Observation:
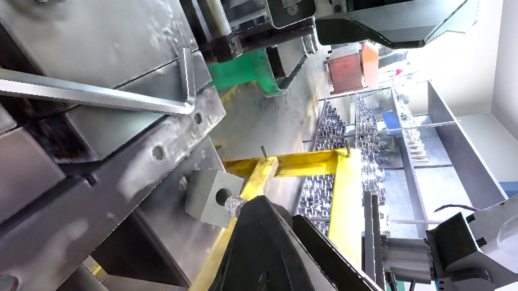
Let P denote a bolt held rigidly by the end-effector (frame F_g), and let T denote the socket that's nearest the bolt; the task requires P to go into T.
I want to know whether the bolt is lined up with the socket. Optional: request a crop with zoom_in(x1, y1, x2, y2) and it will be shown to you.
zoom_in(180, 150, 280, 250)
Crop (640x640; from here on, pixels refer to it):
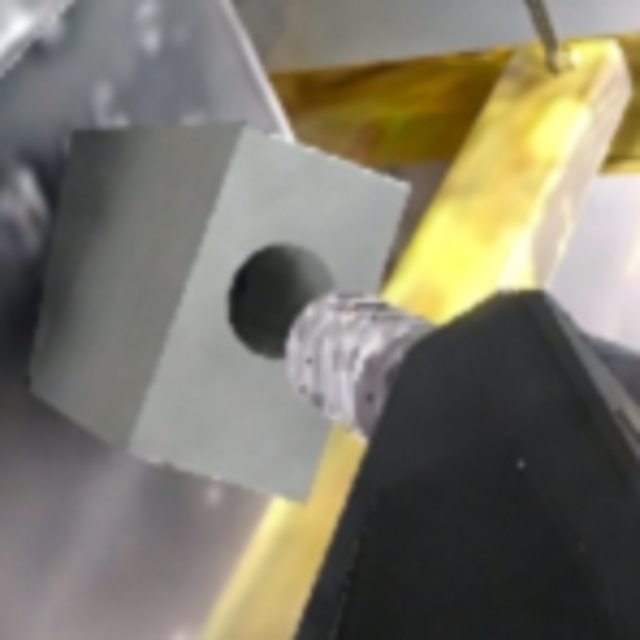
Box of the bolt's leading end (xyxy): [282, 288, 396, 409]
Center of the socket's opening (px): (282,300)
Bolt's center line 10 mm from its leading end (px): (383,372)
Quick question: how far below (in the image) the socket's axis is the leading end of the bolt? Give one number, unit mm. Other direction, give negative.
2.6
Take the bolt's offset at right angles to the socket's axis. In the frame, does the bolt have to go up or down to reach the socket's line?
It has to go up in the frame.
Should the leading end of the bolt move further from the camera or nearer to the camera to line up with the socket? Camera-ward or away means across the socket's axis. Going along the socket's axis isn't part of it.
Further
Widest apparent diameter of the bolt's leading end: 126 px
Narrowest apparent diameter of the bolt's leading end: 111 px
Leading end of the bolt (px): (340,349)
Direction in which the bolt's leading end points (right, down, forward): [-0.41, 0.04, 0.91]
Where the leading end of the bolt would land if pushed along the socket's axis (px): (249,322)
